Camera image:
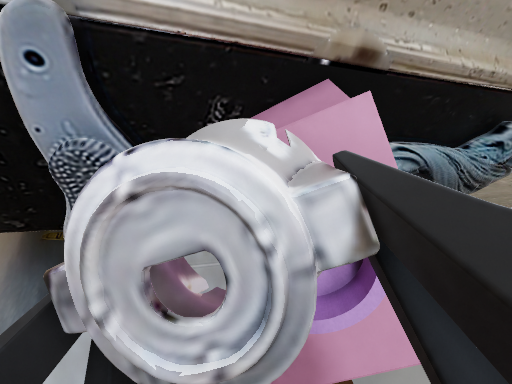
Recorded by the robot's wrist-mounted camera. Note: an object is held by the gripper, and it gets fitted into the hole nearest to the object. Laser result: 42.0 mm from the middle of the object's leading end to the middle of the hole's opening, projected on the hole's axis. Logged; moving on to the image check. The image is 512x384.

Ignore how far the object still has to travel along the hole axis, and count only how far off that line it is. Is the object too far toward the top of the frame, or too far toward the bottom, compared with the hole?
Too far toward the top
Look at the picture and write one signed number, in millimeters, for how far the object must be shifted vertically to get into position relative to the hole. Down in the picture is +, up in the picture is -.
+30 mm
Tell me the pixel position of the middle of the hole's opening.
[308, 256]
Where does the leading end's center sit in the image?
[245, 211]
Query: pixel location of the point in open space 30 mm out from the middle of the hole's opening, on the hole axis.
[310, 282]
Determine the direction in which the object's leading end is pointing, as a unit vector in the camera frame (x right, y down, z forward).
[0.16, -0.12, 0.98]
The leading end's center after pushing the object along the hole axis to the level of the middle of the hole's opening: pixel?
[261, 197]
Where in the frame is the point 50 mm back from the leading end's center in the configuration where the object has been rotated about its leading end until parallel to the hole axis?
[188, 264]
